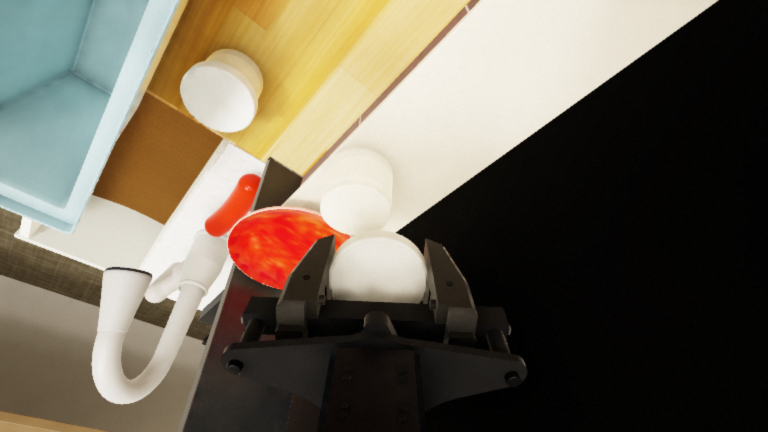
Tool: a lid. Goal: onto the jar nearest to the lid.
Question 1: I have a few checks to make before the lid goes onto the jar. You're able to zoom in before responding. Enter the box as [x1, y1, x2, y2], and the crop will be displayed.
[310, 150, 500, 340]
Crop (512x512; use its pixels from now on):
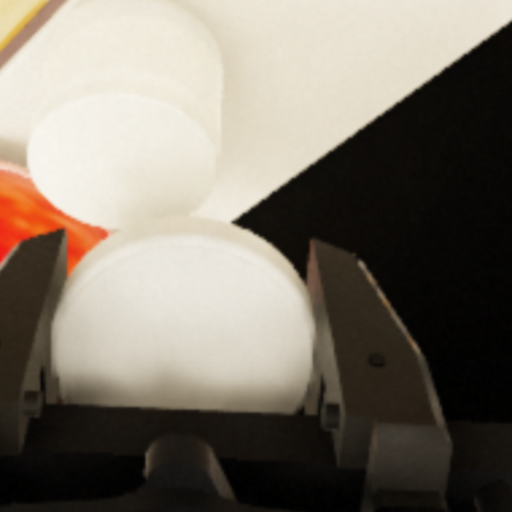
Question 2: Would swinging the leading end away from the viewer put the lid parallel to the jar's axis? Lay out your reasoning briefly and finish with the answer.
If it were straight, the lid would be seen about 54° from end-on
It's seen about 31° from end-on
Its back end leans 54 - 31 = 23° toward the viewer, so its leading end points away from the viewer
Answer: no
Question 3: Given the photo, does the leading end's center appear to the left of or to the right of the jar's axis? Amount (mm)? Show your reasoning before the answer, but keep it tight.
Leading end at (184, 332), jar at (122, 168)
Gap along the axis ≈ 42.3 mm
Pushed straight on, it lands at (193, 161)
Its miss has a component of 69.5 px to the right
Scale that way ≈ 4.91 px/mm
Offset = 69.5 / 4.91 = 14.2 mm
Answer: right, 14.2 mm
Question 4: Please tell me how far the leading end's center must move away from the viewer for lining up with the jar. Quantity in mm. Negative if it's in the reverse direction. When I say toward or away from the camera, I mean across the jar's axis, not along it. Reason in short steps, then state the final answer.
Leading end at (184, 332), jar at (122, 168)
Gap along the axis ≈ 42.3 mm
Pushed straight on, it lands at (193, 161)
Its miss has a component of 12.5 px toward the viewer
Scale that way ≈ 3.47 px/mm
Offset = 12.5 / 3.47 = 3.6 mm
Answer: +3.6
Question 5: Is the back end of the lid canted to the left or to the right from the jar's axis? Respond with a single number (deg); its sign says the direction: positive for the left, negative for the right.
+1
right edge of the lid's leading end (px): (313, 343)
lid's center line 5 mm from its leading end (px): (184, 348)
